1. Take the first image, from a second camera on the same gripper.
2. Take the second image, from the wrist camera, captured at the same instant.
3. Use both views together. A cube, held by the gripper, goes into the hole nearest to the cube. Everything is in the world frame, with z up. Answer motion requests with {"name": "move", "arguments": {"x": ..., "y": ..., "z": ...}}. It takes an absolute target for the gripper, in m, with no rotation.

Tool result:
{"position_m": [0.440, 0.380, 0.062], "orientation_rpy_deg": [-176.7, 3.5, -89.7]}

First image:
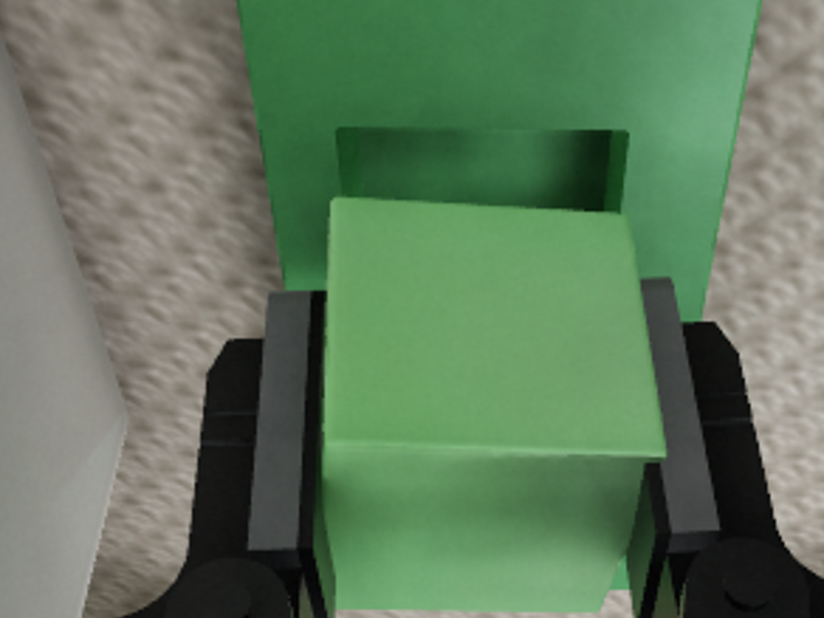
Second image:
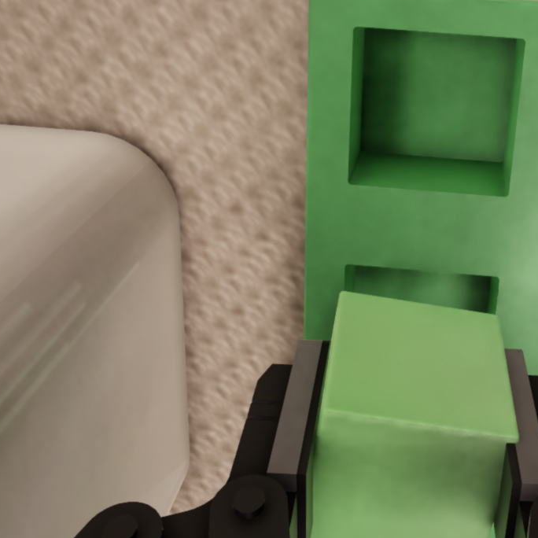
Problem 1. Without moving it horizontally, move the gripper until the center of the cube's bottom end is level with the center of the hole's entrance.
{"name": "move", "arguments": {"x": 0.440, "y": 0.380, "z": 0.047}}
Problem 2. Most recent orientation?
[-176.7, 3.5, -89.7]
